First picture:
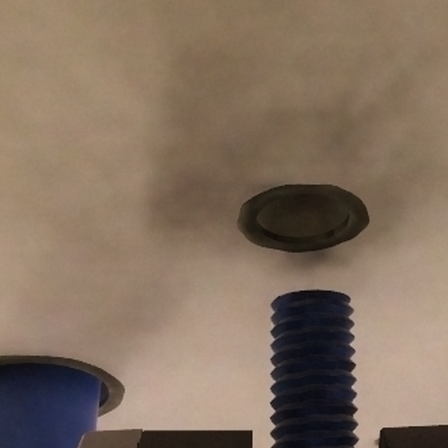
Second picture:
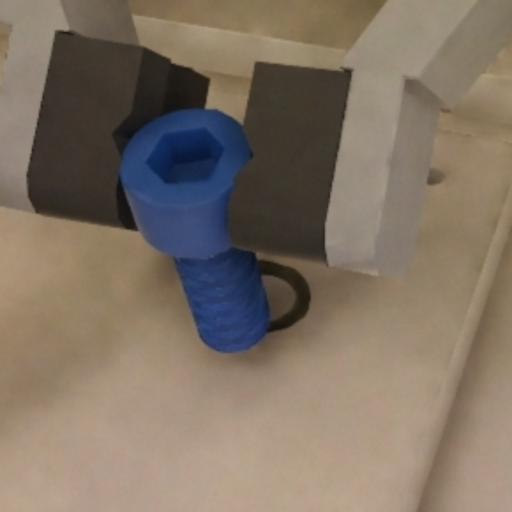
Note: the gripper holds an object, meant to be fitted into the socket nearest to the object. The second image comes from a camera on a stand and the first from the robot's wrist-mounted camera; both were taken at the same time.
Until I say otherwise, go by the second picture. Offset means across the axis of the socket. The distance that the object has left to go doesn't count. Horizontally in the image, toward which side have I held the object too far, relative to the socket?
The left.
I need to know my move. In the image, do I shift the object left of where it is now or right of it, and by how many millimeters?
Right of it, 2.9 mm
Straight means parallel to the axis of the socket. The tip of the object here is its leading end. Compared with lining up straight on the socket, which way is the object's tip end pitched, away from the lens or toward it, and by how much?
Away from the lens, 10°
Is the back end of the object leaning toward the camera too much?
Yes
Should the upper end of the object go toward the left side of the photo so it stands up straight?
No
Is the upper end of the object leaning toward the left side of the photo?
Yes
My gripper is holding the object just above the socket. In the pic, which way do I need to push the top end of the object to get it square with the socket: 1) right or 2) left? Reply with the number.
1
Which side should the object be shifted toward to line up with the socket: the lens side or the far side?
the far side
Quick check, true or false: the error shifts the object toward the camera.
True
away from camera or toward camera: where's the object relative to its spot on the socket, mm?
toward camera, 8.2 mm
